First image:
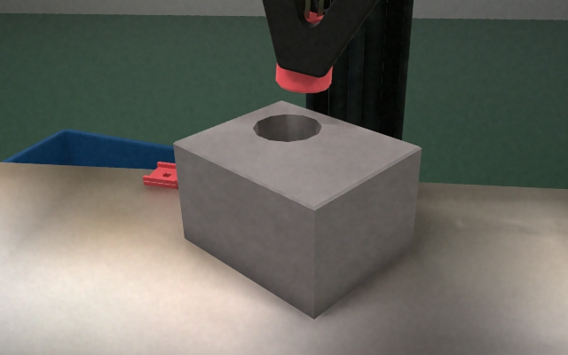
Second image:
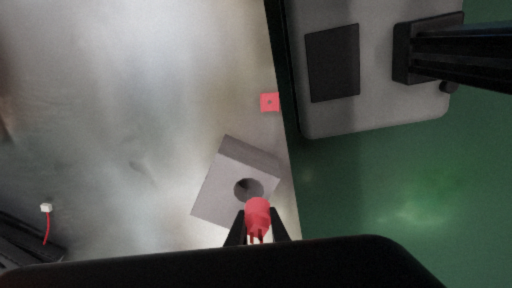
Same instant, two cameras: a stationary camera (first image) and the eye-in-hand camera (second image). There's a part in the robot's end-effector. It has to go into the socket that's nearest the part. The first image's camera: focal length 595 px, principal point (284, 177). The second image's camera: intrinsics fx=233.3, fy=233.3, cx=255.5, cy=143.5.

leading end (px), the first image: (303, 84)
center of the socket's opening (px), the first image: (287, 127)
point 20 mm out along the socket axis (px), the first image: (286, 66)
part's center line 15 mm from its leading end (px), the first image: (306, 37)
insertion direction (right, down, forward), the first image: [0.02, 0.88, 0.47]
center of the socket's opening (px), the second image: (248, 191)
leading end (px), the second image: (257, 206)
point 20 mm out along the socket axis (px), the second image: (247, 209)
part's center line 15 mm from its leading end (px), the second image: (257, 223)
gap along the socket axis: 12.4 mm
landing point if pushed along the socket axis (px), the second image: (257, 195)
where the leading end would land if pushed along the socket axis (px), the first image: (303, 120)

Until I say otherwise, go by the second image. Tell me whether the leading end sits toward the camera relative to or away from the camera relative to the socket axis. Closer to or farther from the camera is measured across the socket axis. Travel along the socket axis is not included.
away

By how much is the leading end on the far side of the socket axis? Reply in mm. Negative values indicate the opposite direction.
3.0

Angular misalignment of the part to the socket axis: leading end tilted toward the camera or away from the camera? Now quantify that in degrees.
3.8° toward

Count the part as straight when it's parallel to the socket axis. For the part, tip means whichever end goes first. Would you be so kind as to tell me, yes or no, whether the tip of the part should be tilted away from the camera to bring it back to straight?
Yes

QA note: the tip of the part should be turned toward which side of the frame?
Right

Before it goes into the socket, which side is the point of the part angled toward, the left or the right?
It's angled toward the left.

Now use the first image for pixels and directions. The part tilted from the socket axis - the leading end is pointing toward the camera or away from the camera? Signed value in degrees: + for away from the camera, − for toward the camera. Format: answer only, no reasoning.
-0.4
